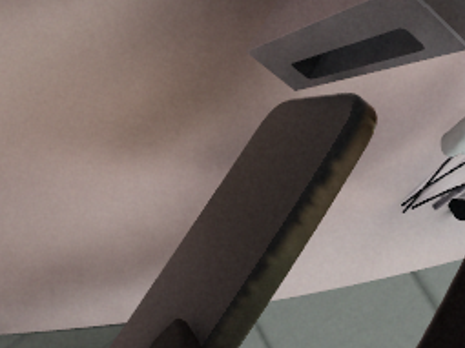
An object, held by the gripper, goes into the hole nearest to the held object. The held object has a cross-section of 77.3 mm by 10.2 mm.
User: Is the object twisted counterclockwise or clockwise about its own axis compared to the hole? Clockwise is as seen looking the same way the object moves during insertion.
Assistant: counterclockwise

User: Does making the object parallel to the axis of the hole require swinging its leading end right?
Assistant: no

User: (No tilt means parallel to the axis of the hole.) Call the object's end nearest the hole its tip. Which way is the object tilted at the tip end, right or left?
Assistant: Right

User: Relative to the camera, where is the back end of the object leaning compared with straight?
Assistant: Away from the camera
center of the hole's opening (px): (349, 57)
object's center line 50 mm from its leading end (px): (251, 218)
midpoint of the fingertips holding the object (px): (185, 340)
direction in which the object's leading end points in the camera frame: [0.54, -0.80, 0.27]
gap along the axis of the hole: 20 mm
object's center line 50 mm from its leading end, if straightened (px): (256, 220)
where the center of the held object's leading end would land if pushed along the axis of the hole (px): (350, 58)
